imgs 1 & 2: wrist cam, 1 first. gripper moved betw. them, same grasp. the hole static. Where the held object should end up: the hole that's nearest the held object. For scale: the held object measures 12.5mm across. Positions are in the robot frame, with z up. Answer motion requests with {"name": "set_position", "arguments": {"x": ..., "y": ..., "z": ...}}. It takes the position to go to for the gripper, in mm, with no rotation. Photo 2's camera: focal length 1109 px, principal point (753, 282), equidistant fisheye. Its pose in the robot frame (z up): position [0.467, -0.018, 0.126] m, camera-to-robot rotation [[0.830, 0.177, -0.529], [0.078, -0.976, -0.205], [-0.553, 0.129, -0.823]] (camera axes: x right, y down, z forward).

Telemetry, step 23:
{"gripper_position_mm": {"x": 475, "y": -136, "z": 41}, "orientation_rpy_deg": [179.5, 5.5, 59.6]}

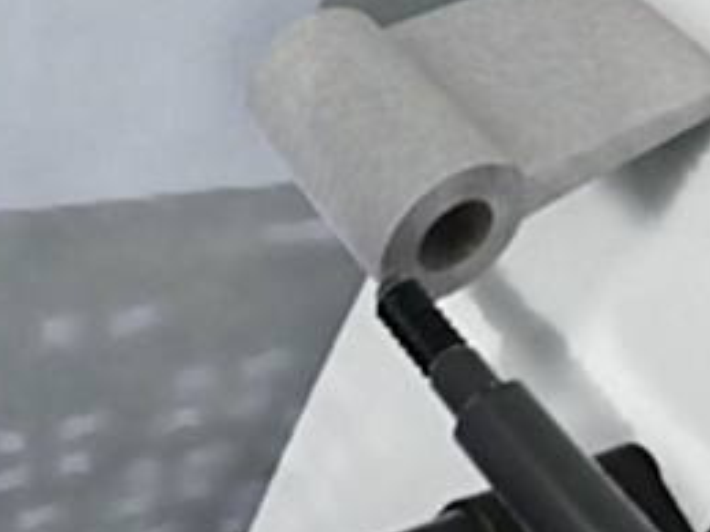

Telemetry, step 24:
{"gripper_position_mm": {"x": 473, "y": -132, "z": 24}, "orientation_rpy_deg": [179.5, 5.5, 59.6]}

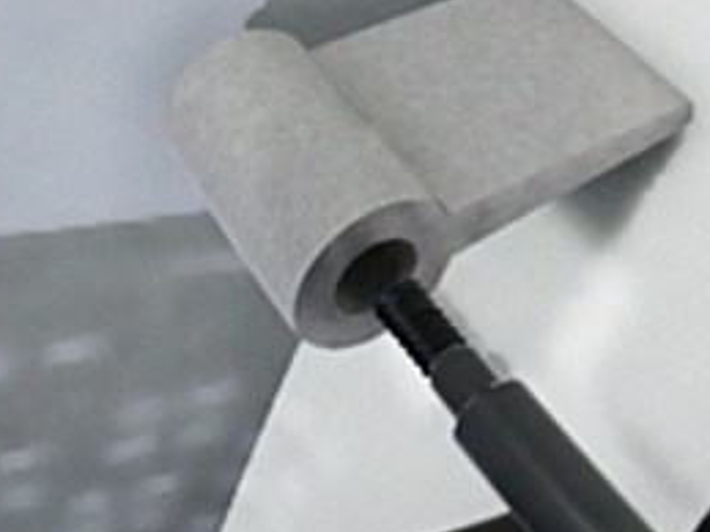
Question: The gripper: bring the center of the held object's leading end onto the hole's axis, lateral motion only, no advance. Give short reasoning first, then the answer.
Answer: Now at {"x": 473, "y": -132, "z": 24}
Move by {"x": 0, "y": 0, "z": 1}
x: 473 + 0 = 473
y: -132 + 0 = -132
z: 24 + 1 = 25
So: {"name": "set_position", "arguments": {"x": 473, "y": -132, "z": 25}}
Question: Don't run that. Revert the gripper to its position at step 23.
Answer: {"name": "set_position", "arguments": {"x": 475, "y": -136, "z": 41}}
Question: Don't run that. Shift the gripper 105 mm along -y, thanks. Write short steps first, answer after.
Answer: Now at {"x": 473, "y": -132, "z": 24}
Move by {"x": 0, "y": -105, "z": 0}
x: 473 + 0 = 473
y: -132 - 105 = -237
z: 24 + 0 = 24
So: {"name": "set_position", "arguments": {"x": 473, "y": -237, "z": 24}}
